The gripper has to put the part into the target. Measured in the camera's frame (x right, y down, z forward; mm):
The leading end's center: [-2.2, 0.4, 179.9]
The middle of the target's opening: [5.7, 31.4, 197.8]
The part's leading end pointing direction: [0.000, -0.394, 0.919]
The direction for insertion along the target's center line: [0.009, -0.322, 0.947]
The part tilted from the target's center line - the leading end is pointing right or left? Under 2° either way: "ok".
ok
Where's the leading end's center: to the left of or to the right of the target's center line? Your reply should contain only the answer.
left
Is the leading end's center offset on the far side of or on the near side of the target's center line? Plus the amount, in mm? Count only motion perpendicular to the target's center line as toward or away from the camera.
near side, 35.2 mm
